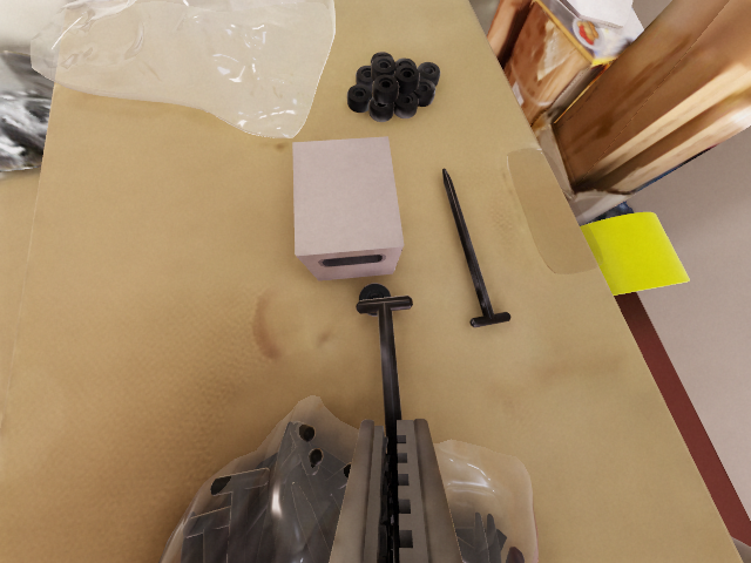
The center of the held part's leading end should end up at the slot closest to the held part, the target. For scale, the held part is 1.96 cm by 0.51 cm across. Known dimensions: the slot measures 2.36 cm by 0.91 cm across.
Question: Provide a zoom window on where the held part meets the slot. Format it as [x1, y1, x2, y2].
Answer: [150, 190, 470, 510]
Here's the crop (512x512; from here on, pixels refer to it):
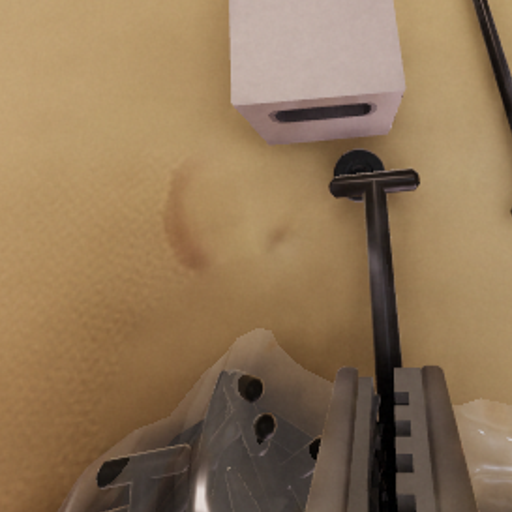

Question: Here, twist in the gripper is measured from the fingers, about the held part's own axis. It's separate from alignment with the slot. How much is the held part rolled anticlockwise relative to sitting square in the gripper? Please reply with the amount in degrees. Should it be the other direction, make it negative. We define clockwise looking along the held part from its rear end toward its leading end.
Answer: +3

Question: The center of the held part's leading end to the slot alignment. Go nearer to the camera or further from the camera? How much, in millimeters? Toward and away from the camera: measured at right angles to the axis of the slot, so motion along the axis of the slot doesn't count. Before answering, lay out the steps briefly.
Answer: Leading end at (373, 173), slot at (323, 113)
Gap along the axis ≈ 17.4 mm
Pushed straight in, it lands at (364, 99)
Its miss has a component of 9.9 px nearer to the camera
Scale that way ≈ 1.46 px/mm
Offset = 9.9 / 1.46 = 6.8 mm
=> Further, 6.8 mm

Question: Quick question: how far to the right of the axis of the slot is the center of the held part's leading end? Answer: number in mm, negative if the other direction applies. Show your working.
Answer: Leading end at (373, 173), slot at (323, 113)
Gap along the axis ≈ 17.4 mm
Pushed straight in, it lands at (364, 99)
Its miss has a component of 41.9 px to the right
Scale that way ≈ 4.16 px/mm
Offset = 41.9 / 4.16 = 10.1 mm
=> +10.1

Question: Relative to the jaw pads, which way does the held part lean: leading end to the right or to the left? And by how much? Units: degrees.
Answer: Left, 2 degrees

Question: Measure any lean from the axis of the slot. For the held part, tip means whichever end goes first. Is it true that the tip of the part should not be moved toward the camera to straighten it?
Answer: No

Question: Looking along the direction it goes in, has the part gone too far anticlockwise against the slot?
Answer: Yes

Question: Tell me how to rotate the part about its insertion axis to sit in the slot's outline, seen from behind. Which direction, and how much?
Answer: Clockwise, 10 degrees

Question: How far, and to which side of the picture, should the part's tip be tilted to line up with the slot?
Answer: 2° to the left

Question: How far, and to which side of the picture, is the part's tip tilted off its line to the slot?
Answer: 2° to the right
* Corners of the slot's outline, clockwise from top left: (272, 111), (371, 102), (369, 115), (279, 123)
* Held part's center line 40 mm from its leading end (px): (390, 388)
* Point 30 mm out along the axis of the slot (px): (334, 236)
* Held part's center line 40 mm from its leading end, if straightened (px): (396, 376)
